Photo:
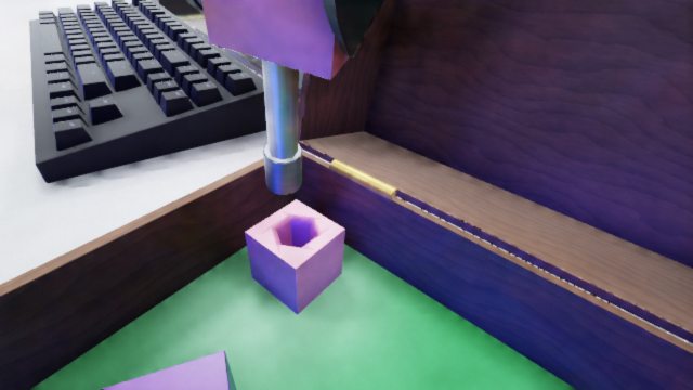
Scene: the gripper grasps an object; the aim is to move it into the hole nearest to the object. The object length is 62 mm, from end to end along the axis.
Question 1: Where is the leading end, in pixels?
[284, 182]
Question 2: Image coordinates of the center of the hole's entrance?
[295, 230]
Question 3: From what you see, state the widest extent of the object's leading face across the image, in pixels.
35
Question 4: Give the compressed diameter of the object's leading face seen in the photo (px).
25
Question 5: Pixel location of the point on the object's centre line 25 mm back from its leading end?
[282, 119]
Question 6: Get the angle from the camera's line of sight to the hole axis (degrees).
47
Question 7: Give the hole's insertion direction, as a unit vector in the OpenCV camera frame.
[-0.06, 0.79, 0.61]
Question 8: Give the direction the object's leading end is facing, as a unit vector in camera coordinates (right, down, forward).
[-0.12, 0.66, 0.74]
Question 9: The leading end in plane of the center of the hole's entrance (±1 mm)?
No
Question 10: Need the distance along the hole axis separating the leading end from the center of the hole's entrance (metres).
0.0211
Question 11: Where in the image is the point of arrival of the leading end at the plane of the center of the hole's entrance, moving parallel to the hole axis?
[286, 229]
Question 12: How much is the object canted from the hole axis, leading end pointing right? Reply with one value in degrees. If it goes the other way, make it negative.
-1
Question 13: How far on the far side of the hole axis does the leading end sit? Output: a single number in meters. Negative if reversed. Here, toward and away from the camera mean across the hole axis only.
+0.0006
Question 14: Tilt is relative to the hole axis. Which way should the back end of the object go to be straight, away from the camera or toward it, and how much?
Away from the camera, 11 degrees.
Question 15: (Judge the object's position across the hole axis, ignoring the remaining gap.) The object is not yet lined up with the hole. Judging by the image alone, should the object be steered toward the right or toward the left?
Toward the right
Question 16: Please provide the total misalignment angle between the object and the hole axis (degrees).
11
